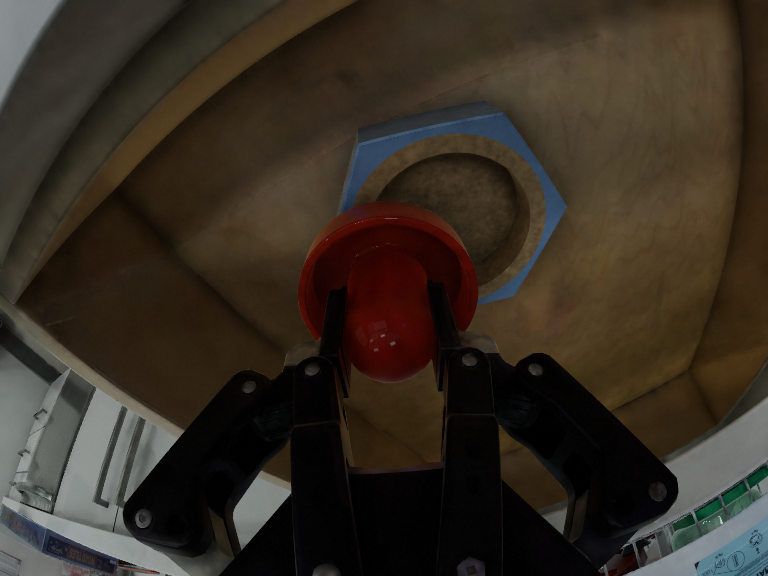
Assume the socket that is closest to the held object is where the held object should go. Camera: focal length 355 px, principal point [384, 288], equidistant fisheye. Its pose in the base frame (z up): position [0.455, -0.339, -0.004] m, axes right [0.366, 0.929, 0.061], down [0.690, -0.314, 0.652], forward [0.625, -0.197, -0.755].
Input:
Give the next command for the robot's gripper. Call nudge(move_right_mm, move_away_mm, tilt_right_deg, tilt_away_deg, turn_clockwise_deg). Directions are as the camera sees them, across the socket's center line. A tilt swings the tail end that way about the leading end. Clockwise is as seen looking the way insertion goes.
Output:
nudge(33.1, -10.6, 0, 10, 0)

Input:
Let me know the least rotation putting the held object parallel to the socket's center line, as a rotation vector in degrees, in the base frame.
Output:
[1, 10, 0]

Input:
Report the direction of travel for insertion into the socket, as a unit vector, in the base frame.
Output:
[0.00, 0.00, -1.00]

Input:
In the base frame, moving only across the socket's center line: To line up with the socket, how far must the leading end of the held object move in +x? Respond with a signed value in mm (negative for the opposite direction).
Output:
-6.5

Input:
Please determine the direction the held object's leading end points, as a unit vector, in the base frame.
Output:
[0.17, -0.02, -0.99]
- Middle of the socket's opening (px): [452, 232]
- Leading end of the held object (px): [387, 279]
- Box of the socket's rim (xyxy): [367, 152, 530, 295]
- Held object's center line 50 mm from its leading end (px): [391, 354]
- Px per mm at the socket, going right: 2.2
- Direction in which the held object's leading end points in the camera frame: [-0.02, -0.52, 0.85]
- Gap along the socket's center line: 8.5 mm
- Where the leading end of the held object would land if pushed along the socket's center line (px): [386, 267]
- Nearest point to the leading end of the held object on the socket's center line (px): [456, 243]
